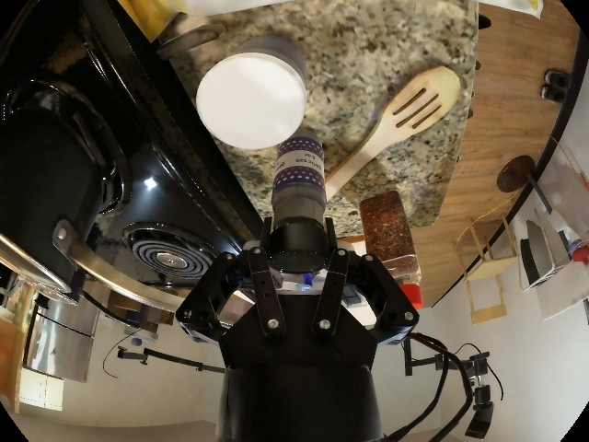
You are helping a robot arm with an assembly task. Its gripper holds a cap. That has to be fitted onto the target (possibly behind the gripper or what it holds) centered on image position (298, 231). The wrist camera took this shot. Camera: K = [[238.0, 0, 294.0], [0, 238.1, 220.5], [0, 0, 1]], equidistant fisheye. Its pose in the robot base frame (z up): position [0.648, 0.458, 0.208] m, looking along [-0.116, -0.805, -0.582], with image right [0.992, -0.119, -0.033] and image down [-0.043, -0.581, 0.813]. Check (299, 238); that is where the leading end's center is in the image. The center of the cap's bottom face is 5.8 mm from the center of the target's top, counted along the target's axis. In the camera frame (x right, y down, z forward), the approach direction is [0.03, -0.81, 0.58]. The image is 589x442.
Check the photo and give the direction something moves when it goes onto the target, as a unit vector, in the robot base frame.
[0.00, 0.00, -1.00]

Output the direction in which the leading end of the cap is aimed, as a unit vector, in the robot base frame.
[0.00, 0.03, -1.00]

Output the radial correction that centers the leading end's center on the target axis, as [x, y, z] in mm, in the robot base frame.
[-0.4, 1.6, 0.0]

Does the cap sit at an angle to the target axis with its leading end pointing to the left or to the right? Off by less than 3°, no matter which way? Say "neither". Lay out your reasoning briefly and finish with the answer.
Leading end at (299, 238)
20 mm back along its center line: (298, 262)
If it were straight, that would be at (298, 262)
The difference has a component of 0.2 px to the right
At about 1.4 px/mm, that's 0.2 / 1.4 = 0.1 mm
Its rear end leans asin(0.1 / 20) = 0° that way
Answer: neither

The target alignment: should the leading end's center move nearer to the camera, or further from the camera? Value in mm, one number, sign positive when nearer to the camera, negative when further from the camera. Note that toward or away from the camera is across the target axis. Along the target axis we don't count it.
1.5

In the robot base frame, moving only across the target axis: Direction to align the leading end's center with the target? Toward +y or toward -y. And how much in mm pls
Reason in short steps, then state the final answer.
Move to the right ≈ -0.6 mm, along [0.99, -0.12, 0.00]
Move further from the camera ≈ -1.5 mm, along [-0.12, -0.99, 0.00]
y: -0.6 × -0.12 + -1.5 × -0.99 = 1.6 mm
Answer: +y, 1.6 mm
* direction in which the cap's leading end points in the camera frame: [0.03, -0.83, 0.56]
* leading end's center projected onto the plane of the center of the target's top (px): (299, 232)
